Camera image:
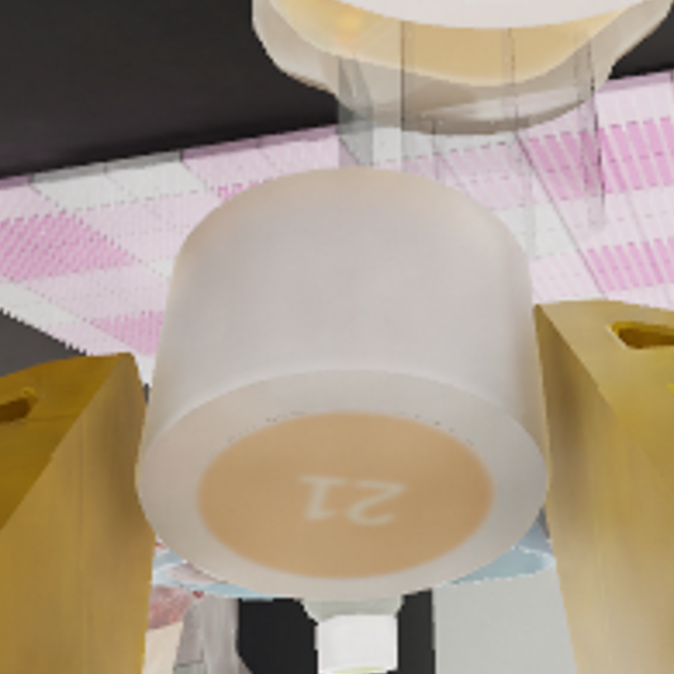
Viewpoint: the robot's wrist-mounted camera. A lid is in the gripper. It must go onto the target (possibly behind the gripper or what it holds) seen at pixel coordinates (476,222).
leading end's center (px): (354, 294)
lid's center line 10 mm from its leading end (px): (350, 396)
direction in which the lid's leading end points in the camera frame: [-0.08, -0.64, 0.76]
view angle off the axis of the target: 68°
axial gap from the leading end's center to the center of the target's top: 6.2 mm
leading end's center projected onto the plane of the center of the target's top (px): (354, 222)
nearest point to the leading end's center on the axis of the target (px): (479, 292)

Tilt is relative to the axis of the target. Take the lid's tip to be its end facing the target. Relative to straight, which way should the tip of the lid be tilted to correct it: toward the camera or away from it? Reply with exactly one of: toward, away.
toward

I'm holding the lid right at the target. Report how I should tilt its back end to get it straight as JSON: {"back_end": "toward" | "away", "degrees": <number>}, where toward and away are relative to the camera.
{"back_end": "away", "degrees": 22}
